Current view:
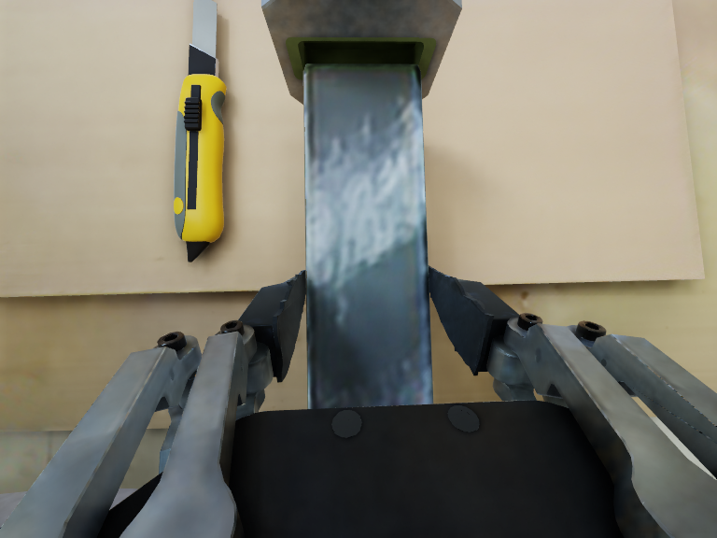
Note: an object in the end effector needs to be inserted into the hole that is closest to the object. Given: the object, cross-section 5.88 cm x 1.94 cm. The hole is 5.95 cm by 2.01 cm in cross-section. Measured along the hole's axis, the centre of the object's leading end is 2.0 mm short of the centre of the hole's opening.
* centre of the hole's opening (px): (360, 60)
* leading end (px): (361, 75)
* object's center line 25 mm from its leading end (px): (362, 121)
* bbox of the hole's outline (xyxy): [296, 41, 425, 77]
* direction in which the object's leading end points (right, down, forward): [-0.02, -1.00, 0.05]
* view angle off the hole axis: 46.6°
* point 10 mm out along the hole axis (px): (361, 79)
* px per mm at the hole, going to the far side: 1.8
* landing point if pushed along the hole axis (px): (361, 71)
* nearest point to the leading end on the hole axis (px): (360, 64)
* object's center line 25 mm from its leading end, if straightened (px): (362, 120)
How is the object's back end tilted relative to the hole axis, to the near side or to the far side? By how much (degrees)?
1.0° to the far side
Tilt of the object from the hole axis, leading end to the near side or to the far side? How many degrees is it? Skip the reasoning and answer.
1.0° to the near side
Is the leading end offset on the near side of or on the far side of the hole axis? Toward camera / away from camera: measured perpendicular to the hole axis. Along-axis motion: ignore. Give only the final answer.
far side
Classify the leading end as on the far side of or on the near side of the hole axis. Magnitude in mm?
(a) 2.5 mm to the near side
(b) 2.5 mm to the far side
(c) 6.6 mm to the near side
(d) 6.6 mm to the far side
d
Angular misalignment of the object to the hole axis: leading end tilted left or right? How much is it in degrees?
0.4° left
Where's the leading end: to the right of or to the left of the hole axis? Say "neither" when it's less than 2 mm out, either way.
neither
